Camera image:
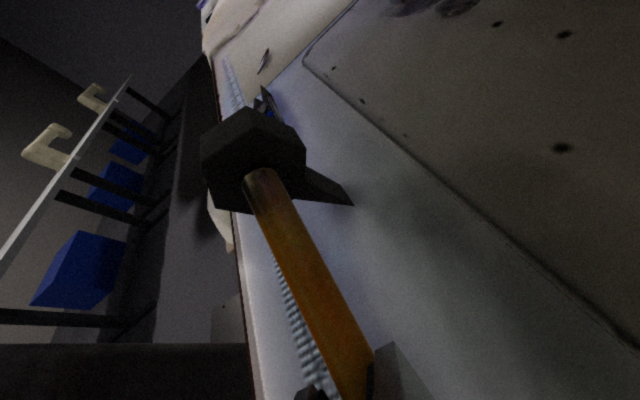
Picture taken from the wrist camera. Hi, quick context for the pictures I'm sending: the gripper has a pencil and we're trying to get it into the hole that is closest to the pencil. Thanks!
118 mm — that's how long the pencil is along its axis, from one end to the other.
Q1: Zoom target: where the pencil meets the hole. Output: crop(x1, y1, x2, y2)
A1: crop(170, 120, 340, 290)
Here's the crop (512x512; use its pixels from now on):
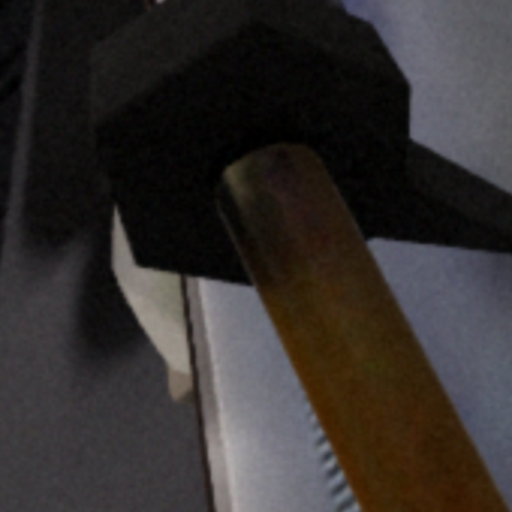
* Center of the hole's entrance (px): (271,180)
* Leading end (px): (264,173)
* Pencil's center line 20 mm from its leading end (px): (345,332)
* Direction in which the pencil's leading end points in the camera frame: [-0.49, -0.78, 0.39]
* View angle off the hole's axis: 38°
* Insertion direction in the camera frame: [-0.35, -0.65, 0.67]
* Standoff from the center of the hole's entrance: 4.1 mm
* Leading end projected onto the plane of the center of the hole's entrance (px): (258,151)
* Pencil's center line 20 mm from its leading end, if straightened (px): (304,310)
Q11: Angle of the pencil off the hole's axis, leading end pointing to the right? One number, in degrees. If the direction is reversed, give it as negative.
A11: -9
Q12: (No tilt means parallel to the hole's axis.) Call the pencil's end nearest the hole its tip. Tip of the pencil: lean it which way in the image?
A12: Right
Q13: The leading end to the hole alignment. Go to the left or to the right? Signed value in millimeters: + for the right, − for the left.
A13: 0.5
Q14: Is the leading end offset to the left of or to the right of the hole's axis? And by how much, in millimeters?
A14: Left, 0.5 mm
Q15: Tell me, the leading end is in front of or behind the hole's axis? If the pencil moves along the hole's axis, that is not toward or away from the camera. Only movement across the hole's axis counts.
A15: In front
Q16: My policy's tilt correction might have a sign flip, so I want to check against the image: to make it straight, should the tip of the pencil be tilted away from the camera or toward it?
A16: The tip should be tilted away from the camera.
